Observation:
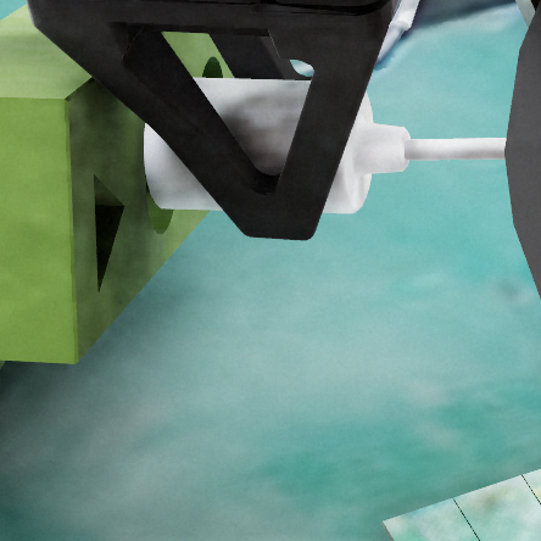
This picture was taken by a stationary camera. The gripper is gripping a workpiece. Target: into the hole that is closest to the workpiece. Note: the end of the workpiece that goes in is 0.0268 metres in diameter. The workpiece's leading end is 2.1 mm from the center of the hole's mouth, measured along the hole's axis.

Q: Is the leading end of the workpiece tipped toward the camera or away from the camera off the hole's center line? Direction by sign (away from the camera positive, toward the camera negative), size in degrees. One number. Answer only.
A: 4.4
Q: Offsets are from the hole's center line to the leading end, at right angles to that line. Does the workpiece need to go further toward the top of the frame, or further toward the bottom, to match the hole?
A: Further toward the bottom
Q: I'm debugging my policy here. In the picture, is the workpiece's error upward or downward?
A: Upward
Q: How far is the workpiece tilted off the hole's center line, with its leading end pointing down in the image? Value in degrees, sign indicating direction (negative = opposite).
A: 0.3
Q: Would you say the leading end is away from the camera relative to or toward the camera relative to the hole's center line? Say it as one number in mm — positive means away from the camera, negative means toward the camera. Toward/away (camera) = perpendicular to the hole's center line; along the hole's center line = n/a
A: -7.0
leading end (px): (164, 142)
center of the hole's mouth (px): (162, 167)
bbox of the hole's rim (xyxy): [145, 100, 179, 234]
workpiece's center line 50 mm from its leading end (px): (404, 149)
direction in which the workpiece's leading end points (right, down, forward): [-0.95, -0.03, 0.30]
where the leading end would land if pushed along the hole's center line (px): (155, 142)
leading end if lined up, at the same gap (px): (172, 168)
